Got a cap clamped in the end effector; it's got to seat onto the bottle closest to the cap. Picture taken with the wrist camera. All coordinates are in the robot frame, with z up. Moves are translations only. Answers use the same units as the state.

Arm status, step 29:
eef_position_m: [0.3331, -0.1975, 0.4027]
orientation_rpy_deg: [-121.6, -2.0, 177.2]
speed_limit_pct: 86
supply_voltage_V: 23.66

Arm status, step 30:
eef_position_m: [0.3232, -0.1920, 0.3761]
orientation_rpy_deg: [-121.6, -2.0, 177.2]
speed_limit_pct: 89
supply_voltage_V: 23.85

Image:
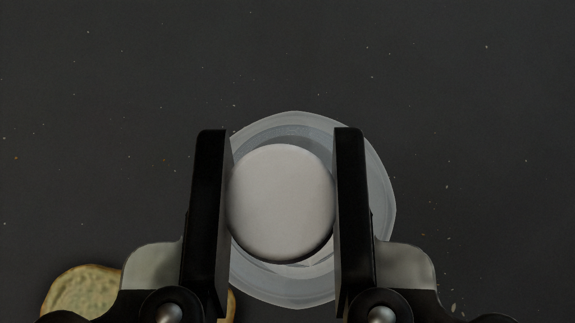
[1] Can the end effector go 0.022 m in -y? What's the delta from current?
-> [0.0000, -0.0220, 0.0000]
